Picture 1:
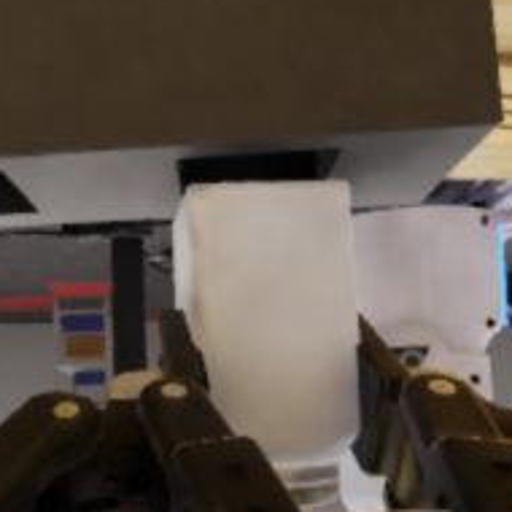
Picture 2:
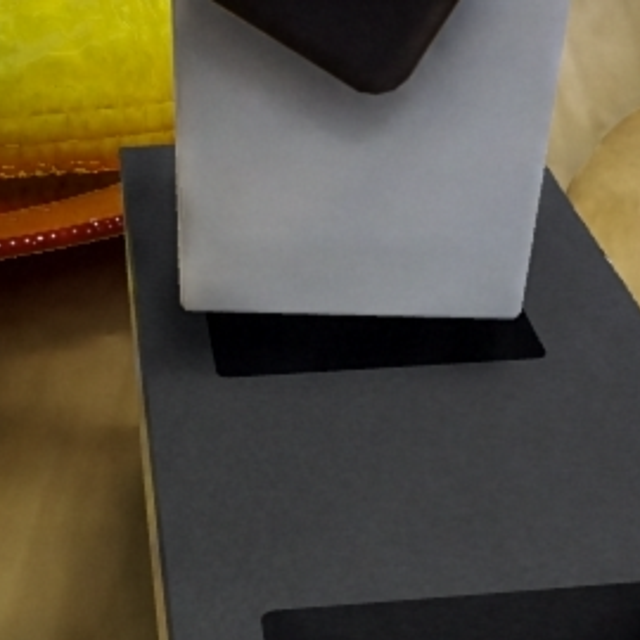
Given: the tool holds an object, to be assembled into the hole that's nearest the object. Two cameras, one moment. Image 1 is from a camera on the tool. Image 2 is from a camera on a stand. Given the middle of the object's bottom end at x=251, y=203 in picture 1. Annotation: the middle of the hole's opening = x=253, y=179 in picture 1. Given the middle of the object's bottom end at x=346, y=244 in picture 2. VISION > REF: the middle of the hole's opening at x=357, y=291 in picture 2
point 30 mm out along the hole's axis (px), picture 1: x=259, y=306
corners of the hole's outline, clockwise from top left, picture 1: x=175, y=158, x=342, y=147, x=317, y=196, x=182, y=204
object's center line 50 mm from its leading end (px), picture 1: x=263, y=422
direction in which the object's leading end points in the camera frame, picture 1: [-0.03, -0.99, 0.12]
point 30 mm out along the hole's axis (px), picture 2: x=372, y=16
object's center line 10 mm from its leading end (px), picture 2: x=352, y=156
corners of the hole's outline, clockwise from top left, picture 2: x=191, y=233, x=475, y=218, x=549, y=358, x=217, y=378
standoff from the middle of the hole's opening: 6.1 mm
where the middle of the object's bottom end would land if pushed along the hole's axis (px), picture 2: x=344, y=294
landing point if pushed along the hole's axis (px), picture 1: x=250, y=177
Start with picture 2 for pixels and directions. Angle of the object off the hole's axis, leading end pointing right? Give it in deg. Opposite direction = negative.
-0.7
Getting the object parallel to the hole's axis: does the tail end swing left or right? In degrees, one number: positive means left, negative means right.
0.7
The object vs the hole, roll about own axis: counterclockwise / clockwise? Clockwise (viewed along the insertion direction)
clockwise
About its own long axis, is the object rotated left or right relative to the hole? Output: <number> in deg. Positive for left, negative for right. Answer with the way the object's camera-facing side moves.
8.1
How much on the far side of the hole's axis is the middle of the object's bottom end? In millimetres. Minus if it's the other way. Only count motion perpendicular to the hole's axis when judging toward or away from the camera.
-1.0
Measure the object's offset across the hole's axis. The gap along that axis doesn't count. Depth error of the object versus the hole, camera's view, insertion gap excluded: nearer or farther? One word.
nearer
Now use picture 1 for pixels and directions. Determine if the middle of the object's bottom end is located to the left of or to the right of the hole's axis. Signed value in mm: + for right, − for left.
-0.6
